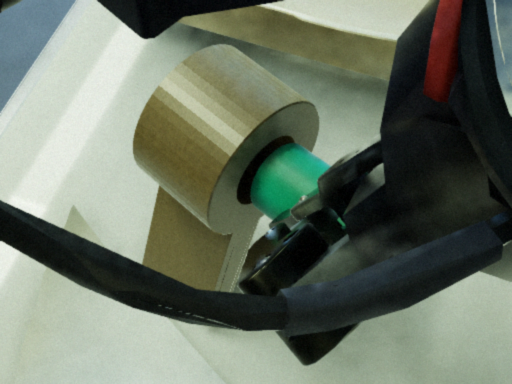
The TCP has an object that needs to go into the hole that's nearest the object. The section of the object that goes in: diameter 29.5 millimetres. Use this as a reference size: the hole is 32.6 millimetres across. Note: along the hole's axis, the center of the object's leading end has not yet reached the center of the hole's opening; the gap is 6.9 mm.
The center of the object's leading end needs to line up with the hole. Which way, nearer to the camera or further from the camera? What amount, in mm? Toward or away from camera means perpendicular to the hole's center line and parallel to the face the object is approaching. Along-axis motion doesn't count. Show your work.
Leading end at (277, 176), hole at (266, 170)
Gap along the axis ≈ 6.9 mm
Pushed straight in, it lands at (264, 166)
Its miss has a component of 3.9 px nearer to the camera
Scale that way ≈ 1.05 px/mm
Offset = 3.9 / 1.05 = 3.7 mm
=> Further, 3.7 mm
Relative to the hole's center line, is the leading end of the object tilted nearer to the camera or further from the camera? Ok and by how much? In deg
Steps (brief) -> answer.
Leading end at (277, 176)
30 mm back along its center line: (335, 217)
If it were straight, that would be at (336, 222)
The difference has a component of 3.8 px nearer to the camera
At about 0.86 px/mm, that's 3.8 / 0.86 = 4.4 mm
Its tail end leans asin(4.4 / 30) = 8° that way, so its leading end points further from the camera
=> Further, 8°
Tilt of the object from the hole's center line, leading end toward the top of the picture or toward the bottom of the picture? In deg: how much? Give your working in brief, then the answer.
Leading end at (277, 176)
30 mm back along its center line: (335, 217)
If it were straight, that would be at (336, 222)
The difference has a component of 3.3 px toward the top of the picture
At about 2.74 px/mm, that's 3.3 / 2.74 = 1.2 mm
Its tail end leans asin(1.2 / 30) = 2° that way, so its leading end points toward the bottom of the picture
=> Down, 2°
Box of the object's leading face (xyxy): [249, 142, 304, 209]
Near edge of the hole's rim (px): (252, 159)
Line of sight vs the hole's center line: 66°
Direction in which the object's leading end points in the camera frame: [-0.68, -0.50, 0.53]
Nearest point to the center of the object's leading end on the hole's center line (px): (279, 180)
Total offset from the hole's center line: 3.9 mm
